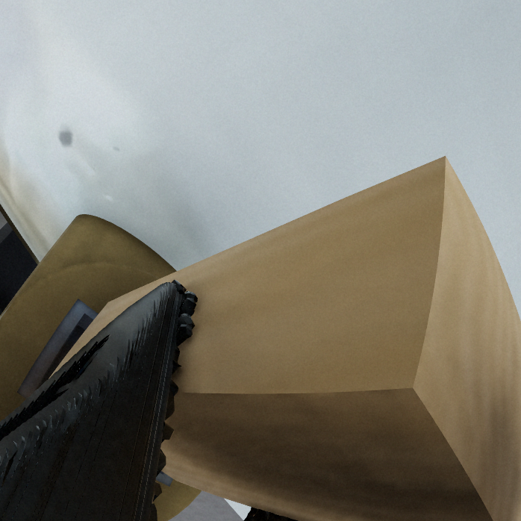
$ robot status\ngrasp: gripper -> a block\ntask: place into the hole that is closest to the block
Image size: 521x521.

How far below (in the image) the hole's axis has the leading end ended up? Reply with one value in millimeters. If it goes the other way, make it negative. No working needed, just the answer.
+0.2

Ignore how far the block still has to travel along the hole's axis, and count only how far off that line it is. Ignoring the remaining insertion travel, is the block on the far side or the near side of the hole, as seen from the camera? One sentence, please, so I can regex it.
It is on the near side.

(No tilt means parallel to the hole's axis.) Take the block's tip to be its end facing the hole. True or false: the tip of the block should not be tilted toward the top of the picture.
True

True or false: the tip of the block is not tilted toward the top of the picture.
False

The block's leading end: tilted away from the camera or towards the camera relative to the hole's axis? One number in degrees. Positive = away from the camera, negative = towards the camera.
+4.3

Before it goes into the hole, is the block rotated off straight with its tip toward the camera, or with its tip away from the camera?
It's rotated with its tip away from the camera.

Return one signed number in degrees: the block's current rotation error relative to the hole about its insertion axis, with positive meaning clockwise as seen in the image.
4.2

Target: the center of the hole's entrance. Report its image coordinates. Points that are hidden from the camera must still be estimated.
(124,397)

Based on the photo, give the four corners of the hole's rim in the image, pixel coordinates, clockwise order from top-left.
(84,311), (198,397), (163,475), (32,393)

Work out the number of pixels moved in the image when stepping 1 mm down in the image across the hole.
3.0

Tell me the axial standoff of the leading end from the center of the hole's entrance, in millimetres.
14.6 mm

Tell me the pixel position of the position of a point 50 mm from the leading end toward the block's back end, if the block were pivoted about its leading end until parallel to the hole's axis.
(268,377)

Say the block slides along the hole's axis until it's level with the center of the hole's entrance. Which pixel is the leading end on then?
(119,398)
